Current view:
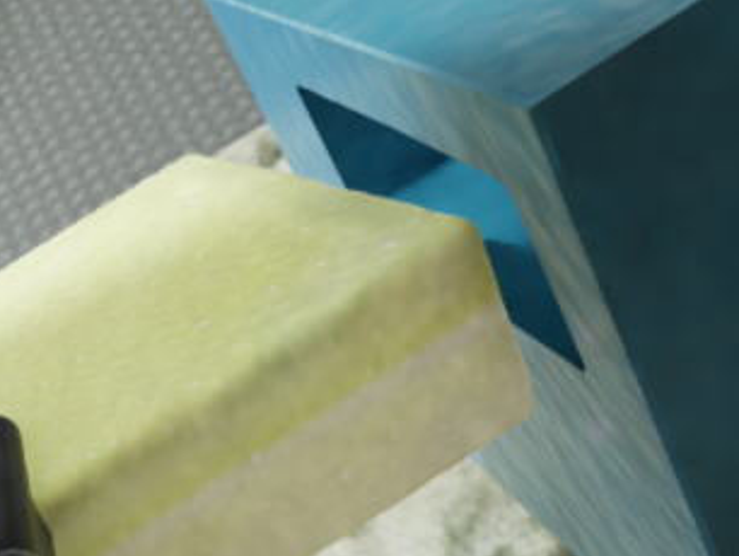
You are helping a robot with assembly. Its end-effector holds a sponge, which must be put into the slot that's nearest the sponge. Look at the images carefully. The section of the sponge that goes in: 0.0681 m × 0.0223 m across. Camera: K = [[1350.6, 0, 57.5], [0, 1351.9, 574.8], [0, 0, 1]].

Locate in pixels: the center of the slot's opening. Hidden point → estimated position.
(418, 205)
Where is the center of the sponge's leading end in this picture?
(346, 254)
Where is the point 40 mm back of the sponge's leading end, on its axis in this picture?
(57, 435)
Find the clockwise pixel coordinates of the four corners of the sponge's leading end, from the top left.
(197, 143), (485, 211), (549, 406), (257, 282)
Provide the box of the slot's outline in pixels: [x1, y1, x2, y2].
[292, 80, 589, 375]
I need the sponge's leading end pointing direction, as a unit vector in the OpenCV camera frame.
[0.84, -0.53, 0.07]
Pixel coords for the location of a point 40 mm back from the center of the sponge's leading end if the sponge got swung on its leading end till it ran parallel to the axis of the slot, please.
(57, 438)
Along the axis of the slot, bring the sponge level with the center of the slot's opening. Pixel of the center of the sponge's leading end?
(437, 197)
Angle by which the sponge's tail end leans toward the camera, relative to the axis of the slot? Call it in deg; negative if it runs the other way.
11.5
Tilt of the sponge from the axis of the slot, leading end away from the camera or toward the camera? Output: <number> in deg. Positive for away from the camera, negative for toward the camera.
11.5
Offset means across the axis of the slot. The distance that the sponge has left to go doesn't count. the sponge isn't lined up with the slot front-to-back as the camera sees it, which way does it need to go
back, away from the camera
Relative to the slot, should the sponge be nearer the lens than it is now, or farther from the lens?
Farther
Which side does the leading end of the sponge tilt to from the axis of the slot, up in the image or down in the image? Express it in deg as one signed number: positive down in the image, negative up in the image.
0.4
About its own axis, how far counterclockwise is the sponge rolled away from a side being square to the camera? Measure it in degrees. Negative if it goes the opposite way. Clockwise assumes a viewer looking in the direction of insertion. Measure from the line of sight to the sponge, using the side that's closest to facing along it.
-23.4
